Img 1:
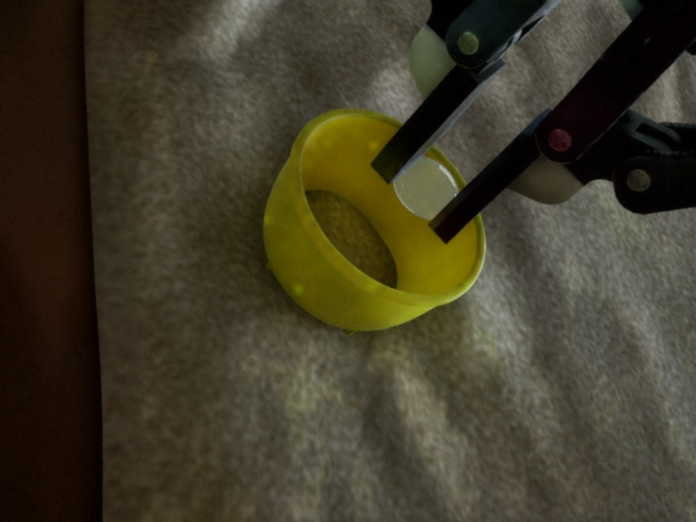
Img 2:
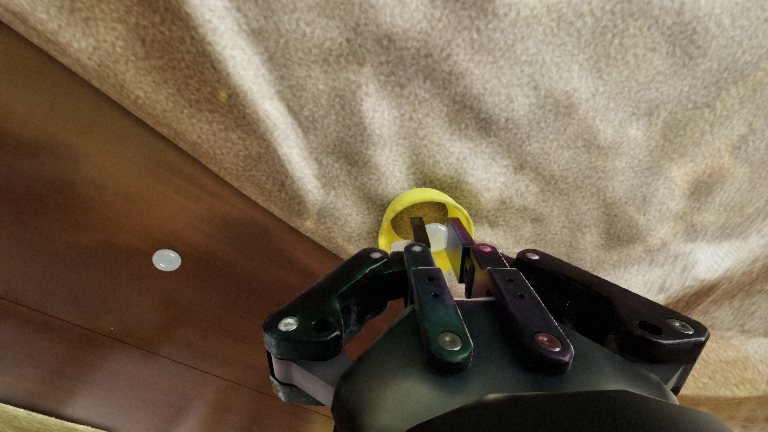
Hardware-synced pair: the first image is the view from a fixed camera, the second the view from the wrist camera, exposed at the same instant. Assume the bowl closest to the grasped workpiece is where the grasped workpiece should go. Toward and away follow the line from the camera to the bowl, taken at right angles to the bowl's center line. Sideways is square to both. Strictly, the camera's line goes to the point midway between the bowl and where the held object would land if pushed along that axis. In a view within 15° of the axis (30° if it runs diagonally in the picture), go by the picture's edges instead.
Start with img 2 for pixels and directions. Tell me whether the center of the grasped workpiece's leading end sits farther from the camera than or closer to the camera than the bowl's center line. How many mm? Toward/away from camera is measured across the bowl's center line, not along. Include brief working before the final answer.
Img 2: leading end at (433, 234), bowl at (426, 241)
Img 1: leading end at (419, 194), bowl at (394, 200)
Let g be the gap along the axis, d the offset away from img 2's camera, and s the offset to the right in img 2
s ≈ 5.0 mm
In img 2 it looks -2.7 mm out along the axis: 0.58 g + 0.82 d - 0.02 s = -2.7
In img 1 it looks 5.9 mm out along the axis: 0.76 g - 0.62 d + 0.18 s = 5.9
Solving: g = 2.5 mm, d = -5.0 mm
=> 5.0 mm closer
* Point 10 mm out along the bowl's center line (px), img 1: (416, 179)
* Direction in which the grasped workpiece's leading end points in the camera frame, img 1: [-0.48, 0.50, 0.72]
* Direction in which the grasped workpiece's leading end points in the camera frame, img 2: [-0.01, -0.51, 0.86]
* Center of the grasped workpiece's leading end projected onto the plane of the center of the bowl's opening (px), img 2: (432, 232)
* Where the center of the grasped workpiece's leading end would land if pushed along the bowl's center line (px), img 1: (414, 199)
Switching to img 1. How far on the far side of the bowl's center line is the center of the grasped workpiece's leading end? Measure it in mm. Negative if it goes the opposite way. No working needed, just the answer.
6.2
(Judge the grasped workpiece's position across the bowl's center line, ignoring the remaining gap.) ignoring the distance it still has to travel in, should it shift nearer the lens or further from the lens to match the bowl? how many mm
nearer the lens, 6.2 mm
